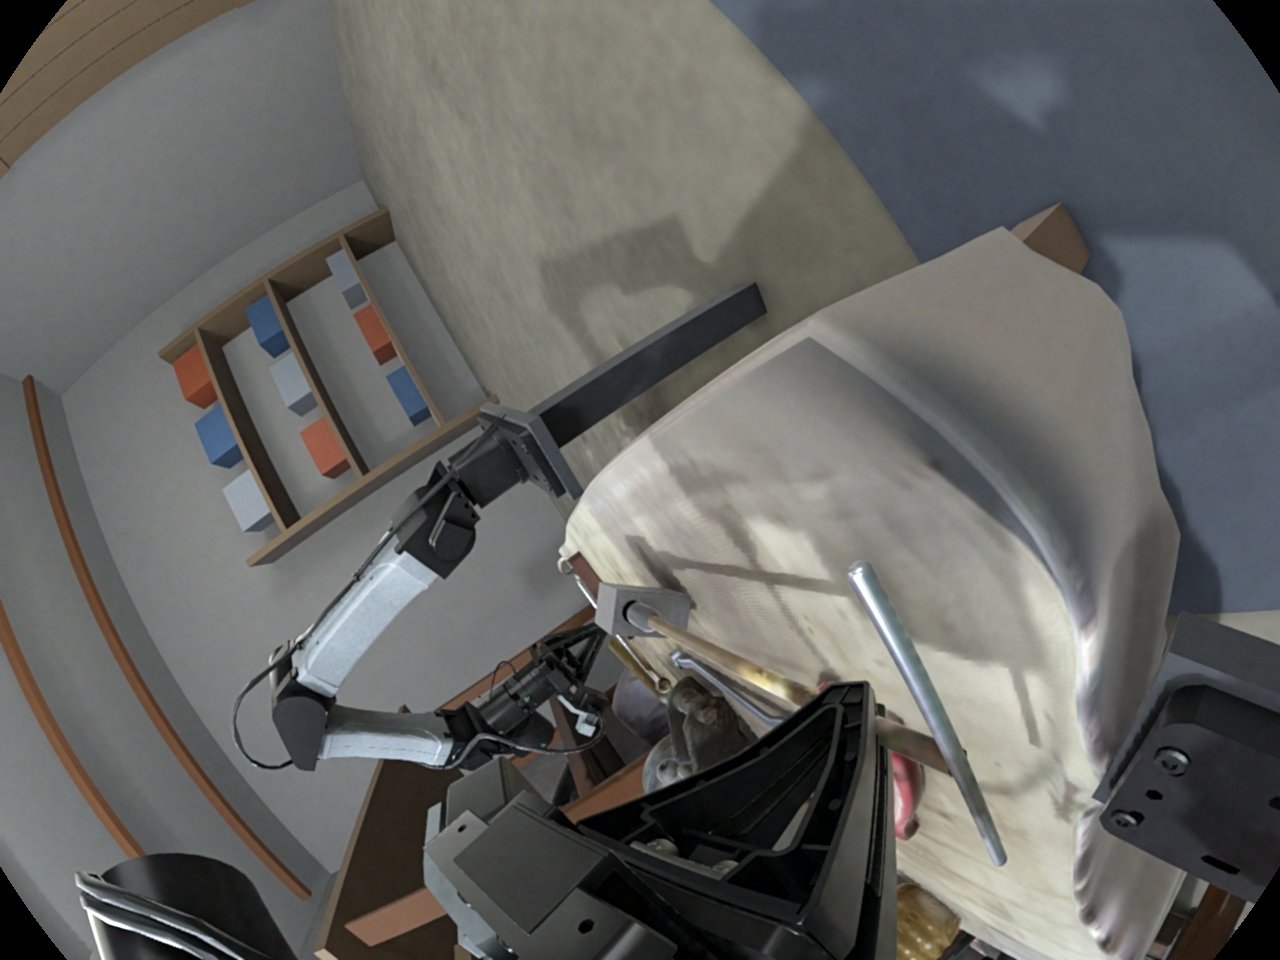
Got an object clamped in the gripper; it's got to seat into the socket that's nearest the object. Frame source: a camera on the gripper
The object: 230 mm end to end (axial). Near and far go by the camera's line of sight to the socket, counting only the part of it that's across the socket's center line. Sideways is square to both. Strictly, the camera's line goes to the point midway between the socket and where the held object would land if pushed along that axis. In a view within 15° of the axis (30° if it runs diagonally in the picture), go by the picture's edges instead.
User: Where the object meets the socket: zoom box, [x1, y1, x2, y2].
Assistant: [590, 560, 690, 660]
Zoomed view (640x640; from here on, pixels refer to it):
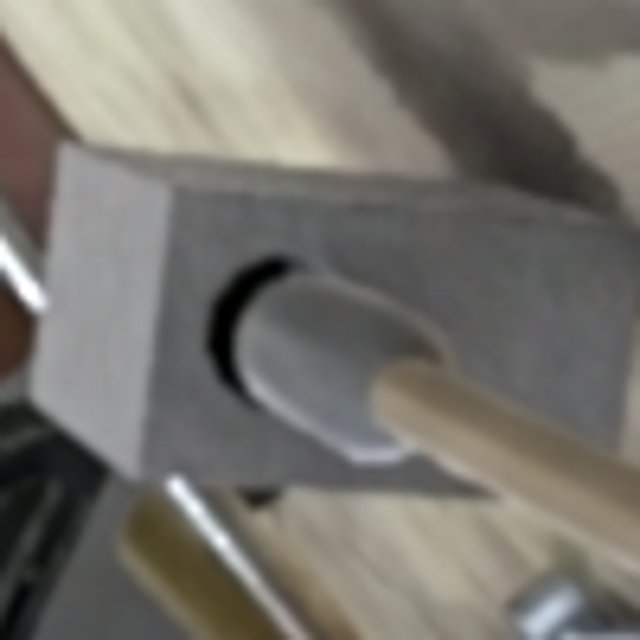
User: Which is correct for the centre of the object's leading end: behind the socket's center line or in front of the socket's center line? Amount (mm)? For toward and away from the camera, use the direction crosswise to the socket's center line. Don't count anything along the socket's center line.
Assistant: in front, 0.2 mm
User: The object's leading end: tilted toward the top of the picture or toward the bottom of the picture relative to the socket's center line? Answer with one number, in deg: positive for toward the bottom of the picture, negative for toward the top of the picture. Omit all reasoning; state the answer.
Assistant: 0
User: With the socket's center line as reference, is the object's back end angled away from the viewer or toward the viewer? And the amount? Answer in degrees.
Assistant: away, 1°
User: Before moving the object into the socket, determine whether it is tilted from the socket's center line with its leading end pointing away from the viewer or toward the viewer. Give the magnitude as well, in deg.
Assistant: toward, 1°
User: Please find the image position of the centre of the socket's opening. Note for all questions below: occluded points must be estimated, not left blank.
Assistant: (282, 332)
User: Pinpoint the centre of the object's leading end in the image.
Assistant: (307, 344)
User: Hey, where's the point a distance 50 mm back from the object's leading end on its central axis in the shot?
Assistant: (501, 446)
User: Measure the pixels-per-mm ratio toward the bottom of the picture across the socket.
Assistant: 10.3
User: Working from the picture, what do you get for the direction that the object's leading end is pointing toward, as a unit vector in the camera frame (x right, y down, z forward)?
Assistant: [-0.31, 0.08, 0.95]
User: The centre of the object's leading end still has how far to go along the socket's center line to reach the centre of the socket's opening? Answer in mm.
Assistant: 8.4 mm
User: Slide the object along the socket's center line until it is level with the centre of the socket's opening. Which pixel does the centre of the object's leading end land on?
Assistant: (281, 330)
